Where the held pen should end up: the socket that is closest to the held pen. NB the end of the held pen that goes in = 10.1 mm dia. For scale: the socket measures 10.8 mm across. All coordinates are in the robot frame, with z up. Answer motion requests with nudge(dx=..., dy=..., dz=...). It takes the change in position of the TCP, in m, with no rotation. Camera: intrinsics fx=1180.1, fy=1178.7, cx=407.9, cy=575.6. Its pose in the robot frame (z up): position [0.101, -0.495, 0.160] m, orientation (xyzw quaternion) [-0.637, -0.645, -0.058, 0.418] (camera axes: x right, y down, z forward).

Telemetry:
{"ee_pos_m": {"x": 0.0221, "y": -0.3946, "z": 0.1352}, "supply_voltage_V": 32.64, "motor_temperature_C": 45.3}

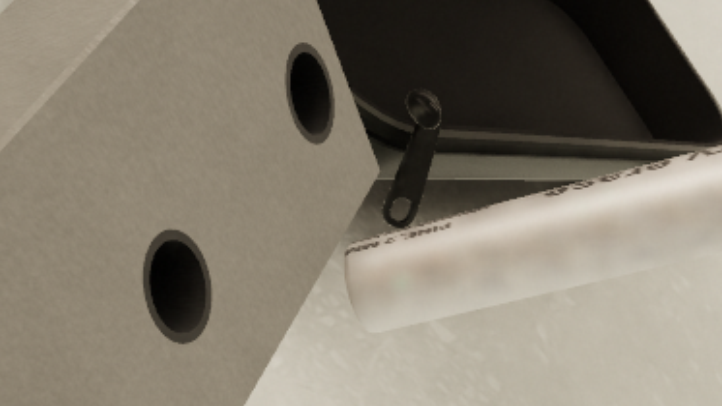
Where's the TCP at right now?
{"x": 0.0221, "y": -0.3946, "z": 0.1352}
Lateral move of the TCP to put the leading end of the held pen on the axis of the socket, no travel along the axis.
nudge(dx=-0.0012, dy=-0.0009, dz=0.0011)
